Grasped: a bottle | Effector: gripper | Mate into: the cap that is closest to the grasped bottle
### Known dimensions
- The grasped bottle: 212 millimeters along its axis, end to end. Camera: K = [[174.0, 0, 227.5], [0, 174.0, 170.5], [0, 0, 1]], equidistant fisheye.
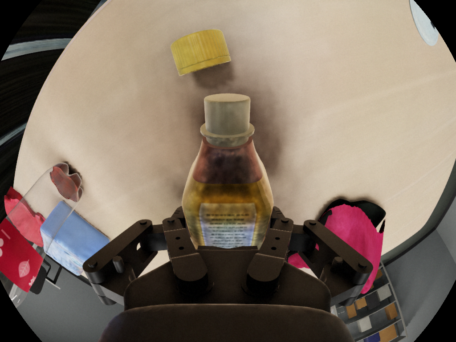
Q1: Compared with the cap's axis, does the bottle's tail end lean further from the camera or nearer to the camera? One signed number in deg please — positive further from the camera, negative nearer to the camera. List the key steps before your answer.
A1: Leading end at (227, 97)
50 mm back along its center line: (227, 171)
If it were straight, that would be at (245, 169)
The difference has a component of 1.5 px further from the camera
At about 0.82 px/mm, that's 1.5 / 0.82 = 1.8 mm
Its tail end leans asin(1.8 / 50) = 2° that way, so its leading end points nearer to the camera
Answer: 2

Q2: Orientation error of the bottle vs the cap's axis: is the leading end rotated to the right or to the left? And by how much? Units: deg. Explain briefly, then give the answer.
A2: Leading end at (227, 97)
50 mm back along its center line: (227, 171)
If it were straight, that would be at (245, 169)
The difference has a component of 18.0 px to the left
At about 1.47 px/mm, that's 18.0 / 1.47 = 12.2 mm
Its tail end leans asin(12.2 / 50) = 14° that way, so its leading end points to the right
Answer: Right, 14 degrees

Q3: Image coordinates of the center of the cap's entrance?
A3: (205, 67)

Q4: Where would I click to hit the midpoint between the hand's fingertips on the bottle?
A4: (228, 212)

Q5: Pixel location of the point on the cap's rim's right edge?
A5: (227, 61)

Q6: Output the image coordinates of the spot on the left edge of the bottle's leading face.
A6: (203, 98)

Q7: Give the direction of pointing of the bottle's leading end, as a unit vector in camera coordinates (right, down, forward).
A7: [0.00, -0.81, -0.58]

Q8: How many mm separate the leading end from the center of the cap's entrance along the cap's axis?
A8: 19.4 mm

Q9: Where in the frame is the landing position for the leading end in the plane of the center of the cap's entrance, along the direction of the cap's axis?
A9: (217, 63)

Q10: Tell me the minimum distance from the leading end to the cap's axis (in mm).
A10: 10.4 mm
